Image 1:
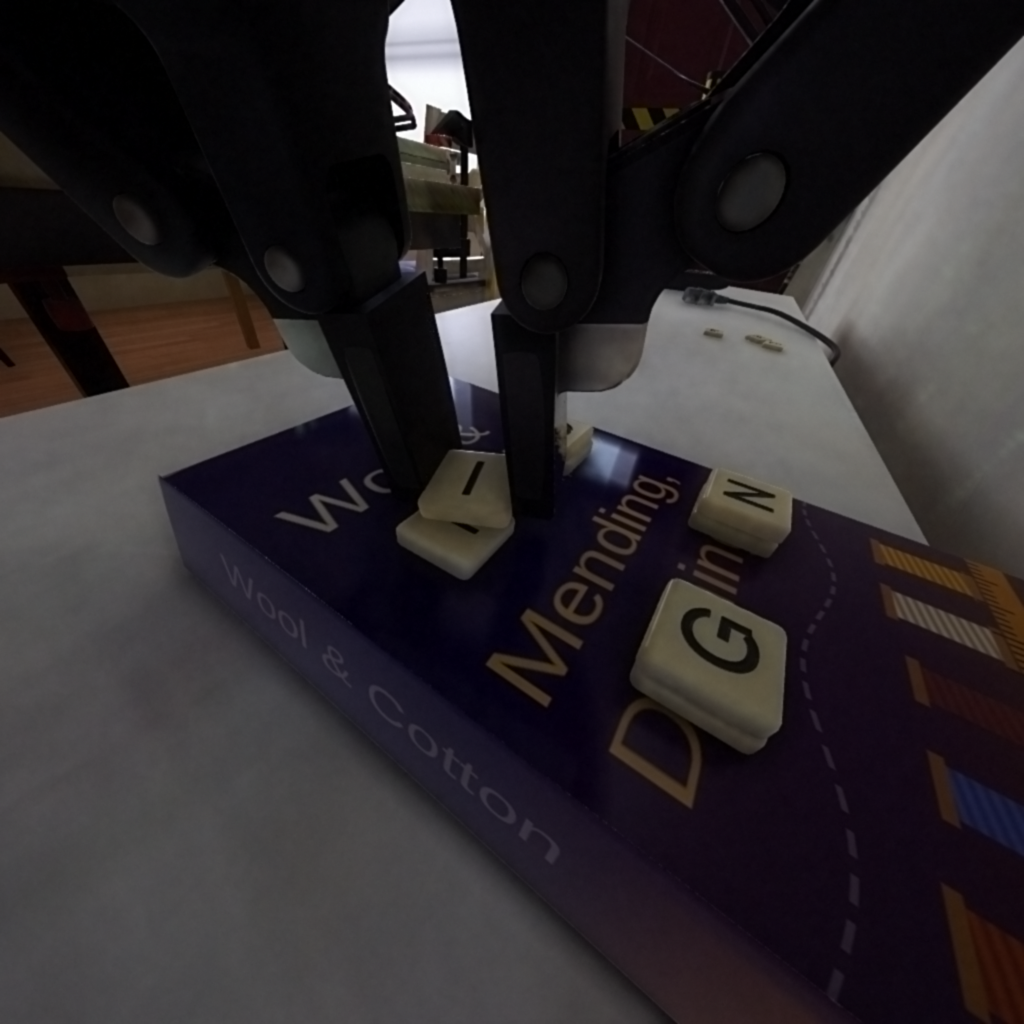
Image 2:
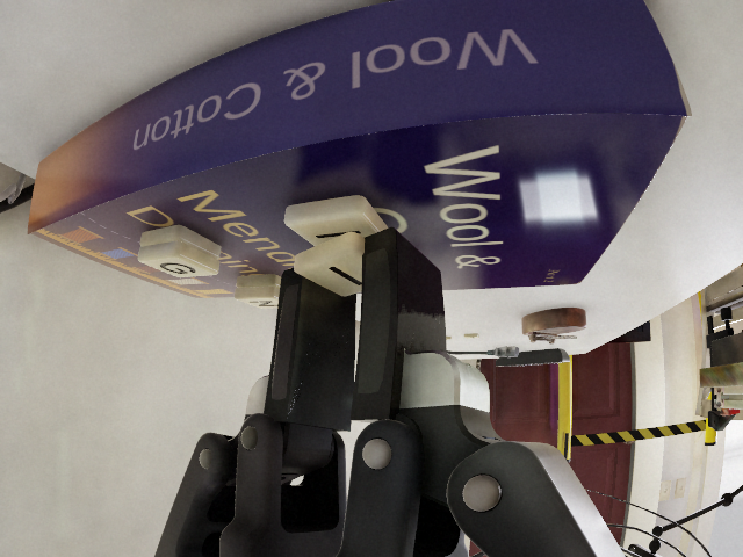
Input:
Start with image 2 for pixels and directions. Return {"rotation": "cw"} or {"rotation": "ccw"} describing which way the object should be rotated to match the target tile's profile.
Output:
{"rotation": "cw"}
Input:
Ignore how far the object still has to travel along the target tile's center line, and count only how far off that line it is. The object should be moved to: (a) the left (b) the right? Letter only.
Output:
a
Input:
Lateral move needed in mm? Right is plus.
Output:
-2.8 mm
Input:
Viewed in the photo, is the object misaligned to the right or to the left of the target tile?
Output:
Right
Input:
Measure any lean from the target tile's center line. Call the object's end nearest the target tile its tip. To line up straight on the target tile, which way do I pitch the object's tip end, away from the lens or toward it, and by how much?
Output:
Toward the lens, 11°
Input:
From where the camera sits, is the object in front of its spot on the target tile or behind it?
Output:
behind
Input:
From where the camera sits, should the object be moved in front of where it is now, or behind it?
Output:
in front
